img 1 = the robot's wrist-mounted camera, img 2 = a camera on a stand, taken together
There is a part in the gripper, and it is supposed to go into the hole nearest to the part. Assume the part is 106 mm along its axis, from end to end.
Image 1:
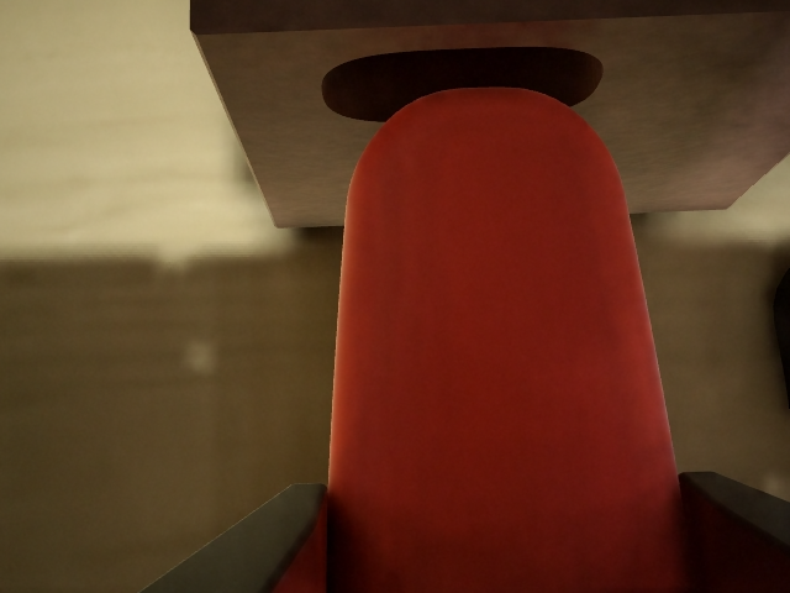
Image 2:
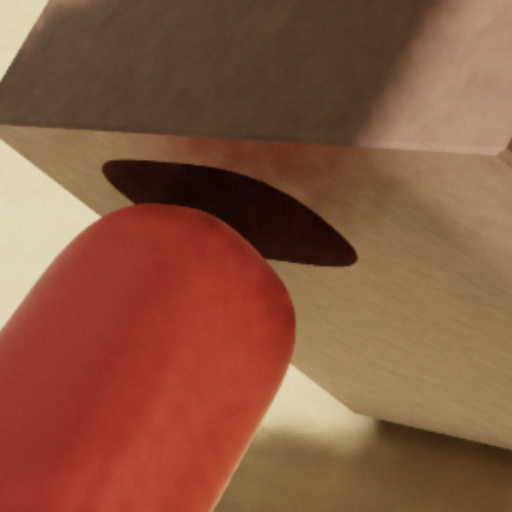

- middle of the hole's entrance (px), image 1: [461, 87]
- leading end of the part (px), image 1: [477, 105]
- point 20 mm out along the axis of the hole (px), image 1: [470, 233]
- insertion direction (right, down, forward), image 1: [-0.04, -0.97, 0.22]
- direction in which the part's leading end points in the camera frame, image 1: [-0.03, -0.95, 0.31]
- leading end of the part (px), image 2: [219, 233]
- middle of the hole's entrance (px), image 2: [224, 212]
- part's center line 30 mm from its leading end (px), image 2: [74, 456]
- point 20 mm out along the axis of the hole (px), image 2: [143, 365]
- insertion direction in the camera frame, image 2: [0.45, -0.83, 0.33]
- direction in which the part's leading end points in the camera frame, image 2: [0.52, -0.77, 0.36]
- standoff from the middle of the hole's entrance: 2.9 mm
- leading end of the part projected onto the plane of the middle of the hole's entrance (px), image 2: [231, 211]
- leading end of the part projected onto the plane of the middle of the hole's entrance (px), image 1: [476, 85]
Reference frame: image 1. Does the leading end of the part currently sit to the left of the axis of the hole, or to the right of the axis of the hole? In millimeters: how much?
right, 2.0 mm
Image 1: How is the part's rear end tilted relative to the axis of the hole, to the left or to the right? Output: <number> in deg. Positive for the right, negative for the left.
0
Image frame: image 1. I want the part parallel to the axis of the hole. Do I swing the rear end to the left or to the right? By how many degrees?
0°
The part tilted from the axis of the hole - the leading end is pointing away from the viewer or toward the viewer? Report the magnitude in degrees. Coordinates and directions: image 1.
away, 5°
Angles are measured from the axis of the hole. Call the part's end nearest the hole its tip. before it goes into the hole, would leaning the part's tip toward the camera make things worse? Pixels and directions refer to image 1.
no
